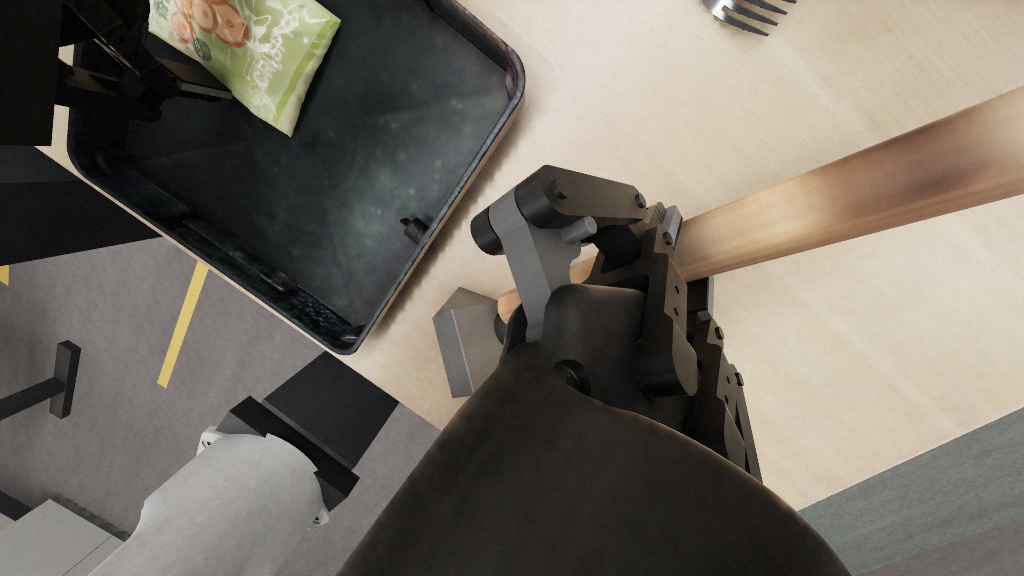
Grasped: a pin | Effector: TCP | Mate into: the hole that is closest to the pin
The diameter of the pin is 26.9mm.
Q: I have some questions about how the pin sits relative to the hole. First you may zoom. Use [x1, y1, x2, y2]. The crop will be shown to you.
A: [440, 280, 550, 390]
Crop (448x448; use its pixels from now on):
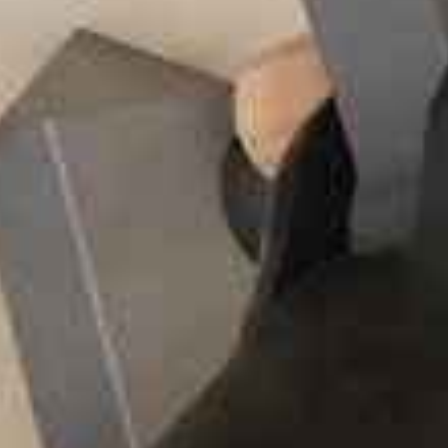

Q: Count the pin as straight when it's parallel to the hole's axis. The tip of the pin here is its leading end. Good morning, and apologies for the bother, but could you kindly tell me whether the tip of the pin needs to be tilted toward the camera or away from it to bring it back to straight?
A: Toward

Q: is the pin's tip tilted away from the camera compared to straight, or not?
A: yes

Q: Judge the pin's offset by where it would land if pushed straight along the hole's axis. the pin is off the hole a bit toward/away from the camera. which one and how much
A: toward, 2.4 mm

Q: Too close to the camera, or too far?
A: Too close.
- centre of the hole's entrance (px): (282, 197)
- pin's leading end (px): (287, 119)
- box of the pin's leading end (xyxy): [230, 50, 340, 191]
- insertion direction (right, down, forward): [-0.67, 0.30, 0.67]
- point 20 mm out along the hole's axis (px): (357, 173)
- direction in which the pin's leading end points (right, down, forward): [-0.64, 0.26, 0.72]
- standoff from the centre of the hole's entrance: 10.2 mm
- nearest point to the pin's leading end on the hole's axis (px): (319, 185)
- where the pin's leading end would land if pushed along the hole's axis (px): (250, 133)
